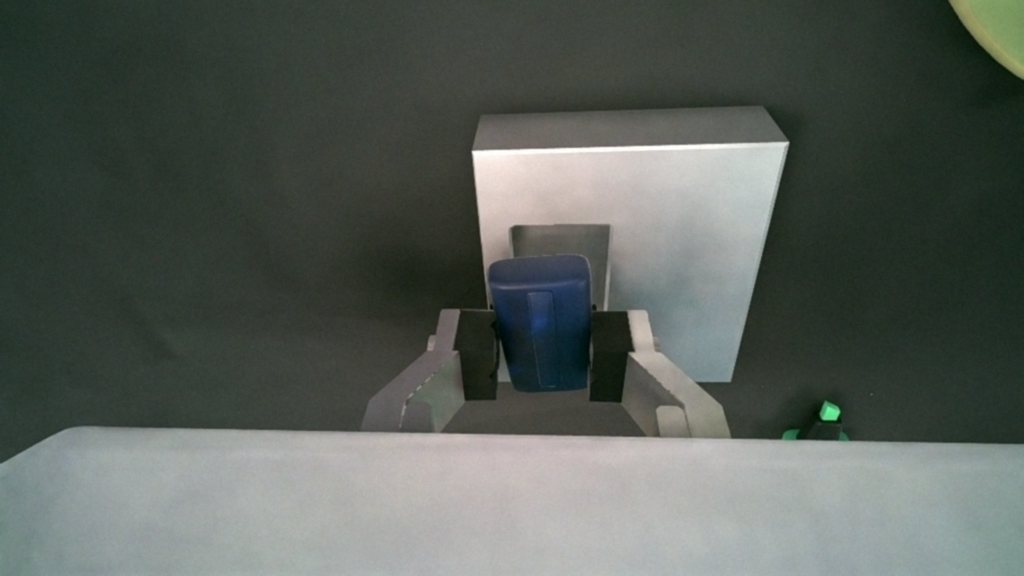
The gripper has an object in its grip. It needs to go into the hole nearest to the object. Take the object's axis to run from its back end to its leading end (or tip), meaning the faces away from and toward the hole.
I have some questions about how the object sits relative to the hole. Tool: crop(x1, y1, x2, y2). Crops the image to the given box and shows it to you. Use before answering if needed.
crop(440, 140, 680, 380)
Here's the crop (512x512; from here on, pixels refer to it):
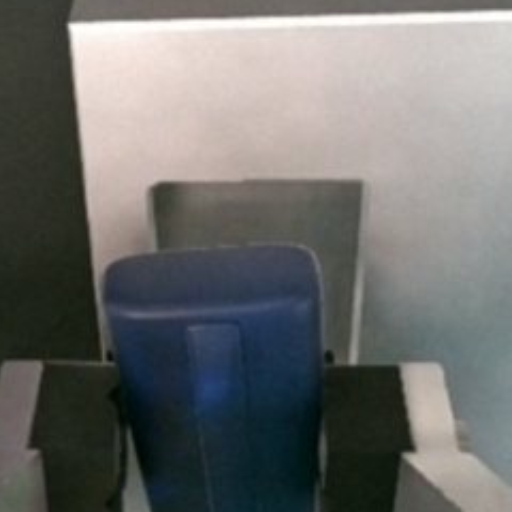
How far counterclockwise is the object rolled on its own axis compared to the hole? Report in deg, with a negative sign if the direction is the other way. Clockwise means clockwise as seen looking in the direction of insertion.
4.2
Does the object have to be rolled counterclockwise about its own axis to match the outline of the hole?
no
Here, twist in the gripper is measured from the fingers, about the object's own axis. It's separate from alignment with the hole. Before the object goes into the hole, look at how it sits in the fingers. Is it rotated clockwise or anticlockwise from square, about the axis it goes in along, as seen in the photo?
It's rotated anticlockwise from square.
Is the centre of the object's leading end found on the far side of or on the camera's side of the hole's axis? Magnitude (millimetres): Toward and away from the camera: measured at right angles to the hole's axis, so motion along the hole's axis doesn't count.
4.0 mm to the far side
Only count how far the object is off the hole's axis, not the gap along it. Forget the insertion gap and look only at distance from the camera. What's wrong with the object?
Too far from the camera.
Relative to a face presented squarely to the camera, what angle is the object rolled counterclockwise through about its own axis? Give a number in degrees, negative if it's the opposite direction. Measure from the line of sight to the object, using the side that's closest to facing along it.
6.2
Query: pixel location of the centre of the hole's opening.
(258, 313)
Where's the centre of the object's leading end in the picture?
(222, 364)
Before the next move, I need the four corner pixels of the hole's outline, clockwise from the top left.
(144, 182), (370, 177), (356, 427), (162, 428)
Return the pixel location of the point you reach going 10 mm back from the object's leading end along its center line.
(221, 418)
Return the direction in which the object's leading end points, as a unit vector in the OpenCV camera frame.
[0.05, -0.61, 0.79]
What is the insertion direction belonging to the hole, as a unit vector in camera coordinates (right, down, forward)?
[0.05, -0.62, 0.79]
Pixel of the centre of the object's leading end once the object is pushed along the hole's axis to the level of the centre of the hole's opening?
(223, 338)
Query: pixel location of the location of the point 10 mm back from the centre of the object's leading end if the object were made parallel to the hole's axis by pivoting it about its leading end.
(221, 418)
